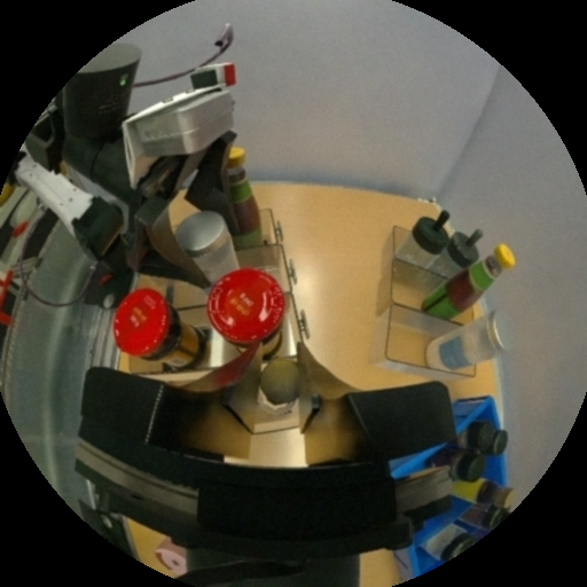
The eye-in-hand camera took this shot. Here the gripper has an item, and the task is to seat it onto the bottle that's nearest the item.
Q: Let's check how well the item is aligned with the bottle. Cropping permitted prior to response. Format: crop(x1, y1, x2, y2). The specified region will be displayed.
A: crop(220, 310, 340, 430)
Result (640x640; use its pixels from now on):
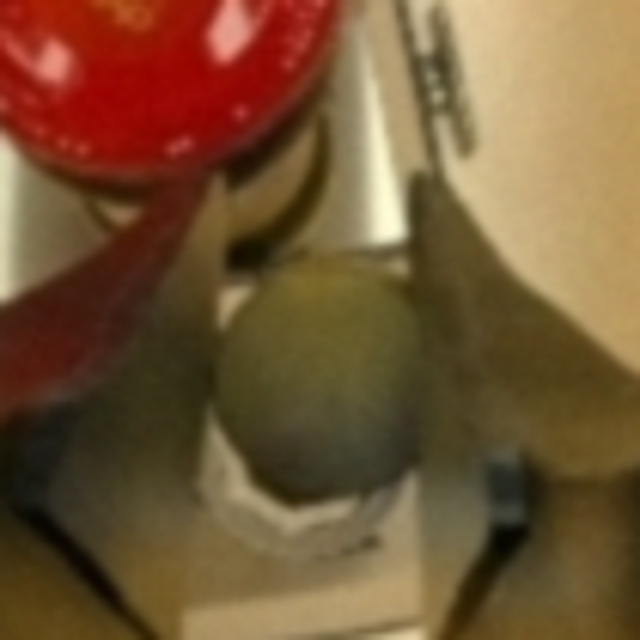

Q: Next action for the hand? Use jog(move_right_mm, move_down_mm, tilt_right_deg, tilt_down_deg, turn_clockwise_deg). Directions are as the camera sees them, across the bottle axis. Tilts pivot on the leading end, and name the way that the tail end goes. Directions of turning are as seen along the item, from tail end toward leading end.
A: jog(-4.5, 12.3, 2, -14, 0)
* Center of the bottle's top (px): (298, 452)
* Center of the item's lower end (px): (335, 357)
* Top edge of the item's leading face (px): (335, 252)
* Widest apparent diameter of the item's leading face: 216 px
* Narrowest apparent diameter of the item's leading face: 206 px
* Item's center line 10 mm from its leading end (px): (332, 372)
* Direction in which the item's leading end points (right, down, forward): [-0.02, 0.21, 0.98]

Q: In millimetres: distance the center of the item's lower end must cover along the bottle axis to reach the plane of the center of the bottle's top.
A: Can't tell exactly from nearly end-on: roughly 0 to 12 mm. A look from the side would settle it.
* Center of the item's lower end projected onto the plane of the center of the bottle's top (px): (334, 361)
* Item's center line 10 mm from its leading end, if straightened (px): (336, 351)
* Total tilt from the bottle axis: 14°
